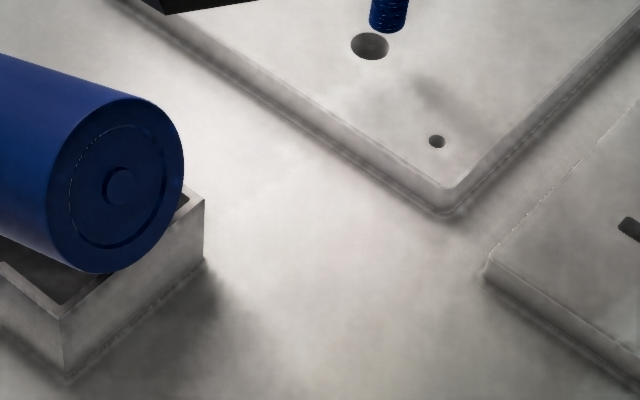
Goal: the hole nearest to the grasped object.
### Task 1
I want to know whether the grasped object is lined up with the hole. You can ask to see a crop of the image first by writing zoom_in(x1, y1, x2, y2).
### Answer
zoom_in(300, 0, 410, 110)
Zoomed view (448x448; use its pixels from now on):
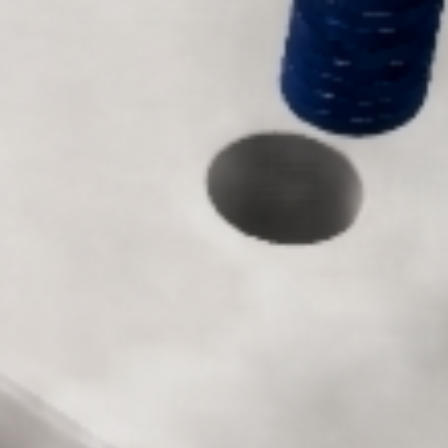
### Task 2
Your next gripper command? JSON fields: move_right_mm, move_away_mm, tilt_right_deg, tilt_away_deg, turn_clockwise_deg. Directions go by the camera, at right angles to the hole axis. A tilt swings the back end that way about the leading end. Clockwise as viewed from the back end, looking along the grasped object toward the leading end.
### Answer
{"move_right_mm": -2.8, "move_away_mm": 2.5, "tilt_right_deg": 0, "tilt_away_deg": 0, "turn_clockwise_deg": 0}
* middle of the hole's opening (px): (286, 187)
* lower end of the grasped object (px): (352, 90)
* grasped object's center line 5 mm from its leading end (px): (364, 22)
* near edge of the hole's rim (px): (277, 241)
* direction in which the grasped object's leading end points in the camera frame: [-0.09, 0.63, 0.77]
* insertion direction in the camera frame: [-0.09, 0.63, 0.77]
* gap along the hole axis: 10.4 mm
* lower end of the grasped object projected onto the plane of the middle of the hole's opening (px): (329, 225)
